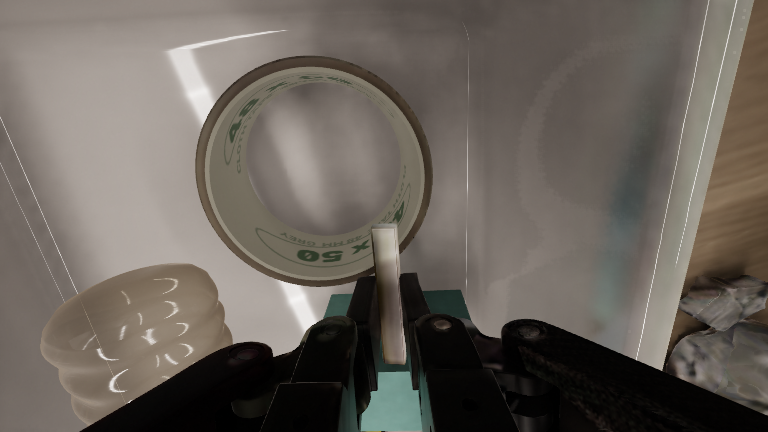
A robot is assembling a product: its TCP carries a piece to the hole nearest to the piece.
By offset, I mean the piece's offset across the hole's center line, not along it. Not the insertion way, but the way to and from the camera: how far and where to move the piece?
6.1 mm farther from the camera

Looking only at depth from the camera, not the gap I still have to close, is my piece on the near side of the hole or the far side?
It's on the near side.

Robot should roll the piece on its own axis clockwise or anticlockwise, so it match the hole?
anticlockwise

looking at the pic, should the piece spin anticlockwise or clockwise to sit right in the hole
anticlockwise

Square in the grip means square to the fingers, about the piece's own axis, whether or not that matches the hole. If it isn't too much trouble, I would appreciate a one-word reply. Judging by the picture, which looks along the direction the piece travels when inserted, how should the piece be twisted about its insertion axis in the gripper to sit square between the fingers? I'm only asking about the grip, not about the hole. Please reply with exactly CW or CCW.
CCW

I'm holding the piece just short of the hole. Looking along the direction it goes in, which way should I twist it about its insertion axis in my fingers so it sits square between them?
Counterclockwise

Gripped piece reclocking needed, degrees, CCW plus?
+8.3°
